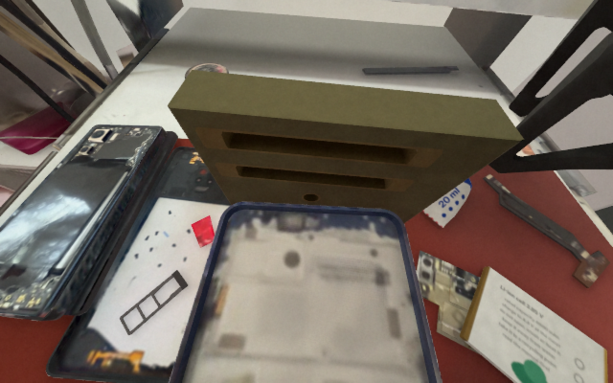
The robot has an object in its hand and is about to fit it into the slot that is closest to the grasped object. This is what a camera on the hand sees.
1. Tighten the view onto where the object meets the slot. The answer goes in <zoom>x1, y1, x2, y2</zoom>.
<zoom>140, 43, 480, 383</zoom>
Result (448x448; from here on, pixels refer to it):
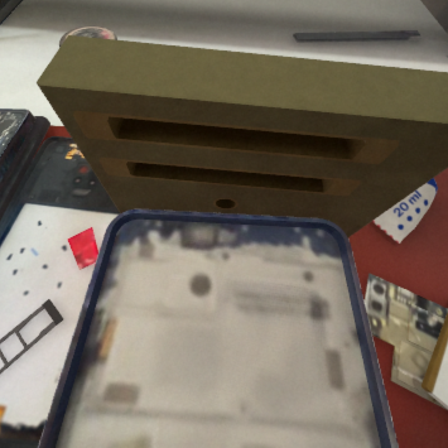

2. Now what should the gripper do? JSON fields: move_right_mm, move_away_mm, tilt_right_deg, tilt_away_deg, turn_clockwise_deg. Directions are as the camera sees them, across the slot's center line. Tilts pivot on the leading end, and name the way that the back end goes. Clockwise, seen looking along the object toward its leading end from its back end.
{"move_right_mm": -0.1, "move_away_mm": 2.3, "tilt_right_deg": -1, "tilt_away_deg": 1, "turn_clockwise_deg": 3}

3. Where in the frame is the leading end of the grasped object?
(228, 216)

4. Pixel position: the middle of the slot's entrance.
(230, 177)

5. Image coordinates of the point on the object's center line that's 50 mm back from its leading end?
(221, 406)

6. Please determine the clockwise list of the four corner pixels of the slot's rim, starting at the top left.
(124, 161), (335, 180), (325, 192), (131, 175)

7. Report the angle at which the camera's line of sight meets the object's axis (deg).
63°

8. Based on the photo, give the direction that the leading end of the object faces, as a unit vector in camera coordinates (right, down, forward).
[0.05, -0.85, 0.53]

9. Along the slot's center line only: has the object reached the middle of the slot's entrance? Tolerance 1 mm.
No

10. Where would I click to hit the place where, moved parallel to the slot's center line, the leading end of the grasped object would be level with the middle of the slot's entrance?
(230, 174)

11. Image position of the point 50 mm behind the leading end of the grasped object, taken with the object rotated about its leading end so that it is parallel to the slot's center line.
(217, 405)
